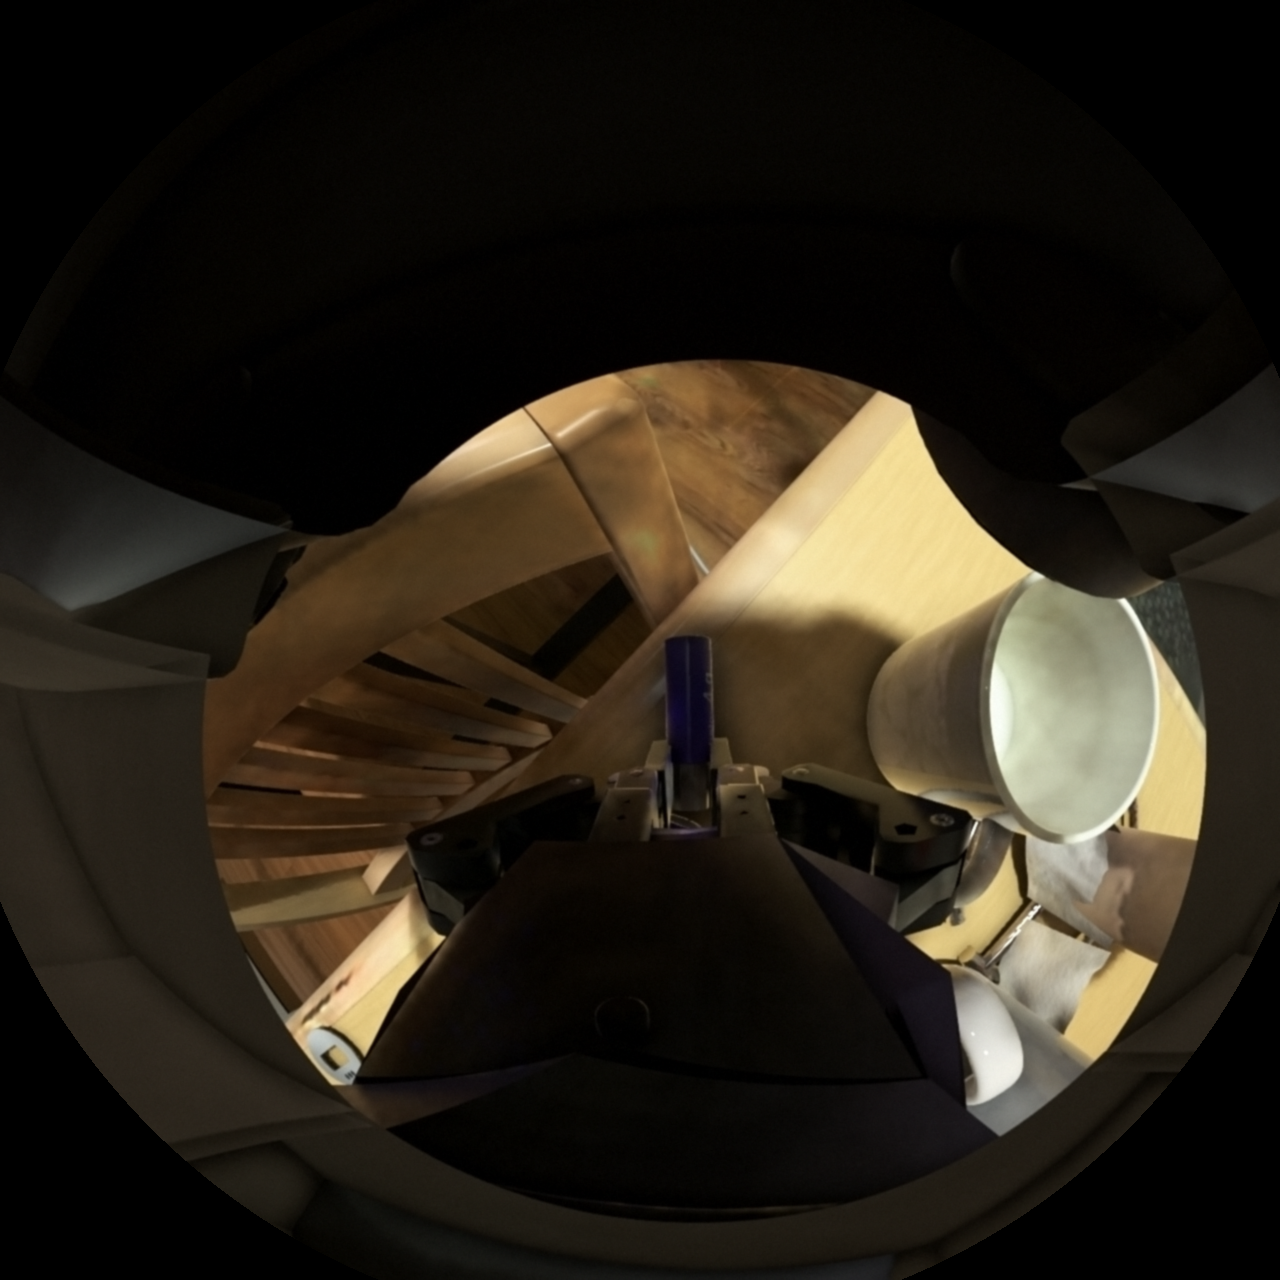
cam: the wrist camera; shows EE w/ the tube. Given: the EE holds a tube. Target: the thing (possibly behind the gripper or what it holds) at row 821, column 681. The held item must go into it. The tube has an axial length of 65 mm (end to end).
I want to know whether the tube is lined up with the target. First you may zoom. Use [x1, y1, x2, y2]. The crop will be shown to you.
[610, 650, 830, 870]
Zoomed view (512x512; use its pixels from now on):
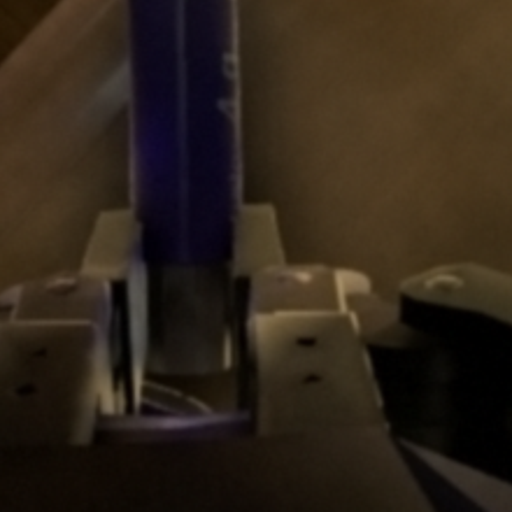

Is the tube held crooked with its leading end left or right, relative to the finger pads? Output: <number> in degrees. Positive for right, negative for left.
-2

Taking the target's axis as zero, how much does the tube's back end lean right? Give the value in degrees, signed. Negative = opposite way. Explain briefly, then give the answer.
Leading end at [189, 368]
50 mm back along its center line: [184, 65]
If it were straight, that would be at [292, 81]
The difference has a component of 107.5 px left
At about 6.06 px/mm, that's 107.5 / 6.06 = 17.7 mm
Its back end leans asin(17.7 / 50) = 21° that way, so its leading end points right
Final answer: -21

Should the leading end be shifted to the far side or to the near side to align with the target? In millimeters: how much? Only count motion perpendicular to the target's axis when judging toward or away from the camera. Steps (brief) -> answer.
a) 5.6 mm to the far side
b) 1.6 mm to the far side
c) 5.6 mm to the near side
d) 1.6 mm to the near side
Leading end at [189, 368], target at [165, 398]
Gap along the axis ≈ 7.3 mm
Pushed straight in, it lands at [173, 408]
Its miss has a component of 6.5 px to the near side
Scale that way ≈ 1.16 px/mm
Offset = 6.5 / 1.16 = 5.6 mm
Final answer: a

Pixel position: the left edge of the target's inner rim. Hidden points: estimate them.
[123, 383]

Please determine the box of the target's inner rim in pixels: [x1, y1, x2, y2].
[123, 381, 207, 415]

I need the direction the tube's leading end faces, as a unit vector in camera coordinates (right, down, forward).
[0.01, 0.98, -0.19]

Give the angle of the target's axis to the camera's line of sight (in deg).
79

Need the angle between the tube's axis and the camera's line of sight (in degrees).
80
